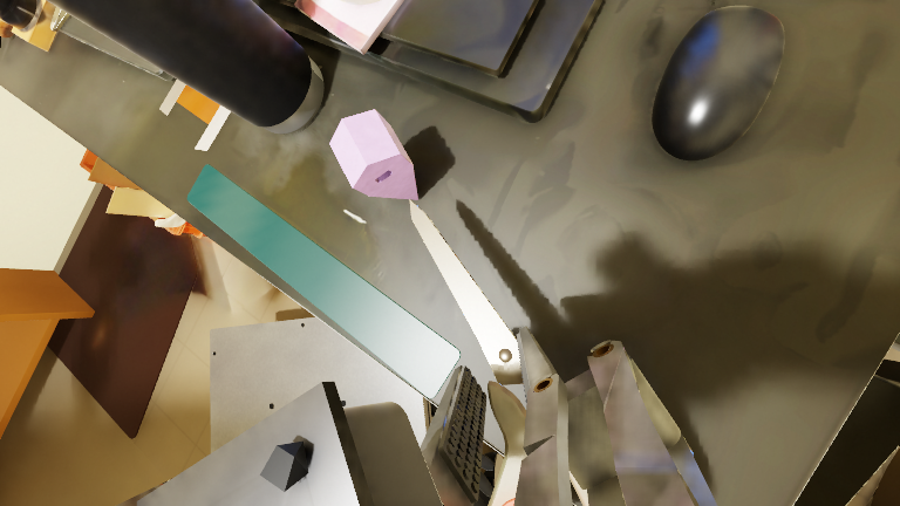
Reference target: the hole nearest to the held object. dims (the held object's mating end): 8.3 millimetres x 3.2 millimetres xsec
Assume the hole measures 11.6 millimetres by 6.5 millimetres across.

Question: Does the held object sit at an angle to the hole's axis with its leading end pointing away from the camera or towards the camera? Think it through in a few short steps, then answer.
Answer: If it were straight, the held object would be seen about 65° from end-on
It's seen about 59° from end-on
Its rear end leans 65 - 59 = 6° towards the camera, so its leading end points away from the camera
Final answer: Away

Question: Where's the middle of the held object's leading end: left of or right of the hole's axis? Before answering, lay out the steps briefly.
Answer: Leading end at [410, 199], hole at [384, 176]
Gap along the axis ≈ 22.7 mm
Pushed straight in, it lands at [394, 170]
Its miss has a component of 11.8 px right
Scale that way ≈ 1.56 px/mm
Offset = 11.8 / 1.56 = 7.6 mm
Final answer: Right

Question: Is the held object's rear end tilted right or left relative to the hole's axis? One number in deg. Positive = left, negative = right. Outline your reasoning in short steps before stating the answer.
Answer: Leading end at [410, 199]
50 mm back along its center line: [444, 266]
If it were straight, that would be at [448, 267]
The difference has a component of 2.6 px left
At about 1.71 px/mm, that's 2.6 / 1.71 = 1.5 mm
Its rear end leans asin(1.5 / 50) = 2° that way, so its leading end points right
Final answer: +2

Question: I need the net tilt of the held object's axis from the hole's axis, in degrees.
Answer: 6 deg
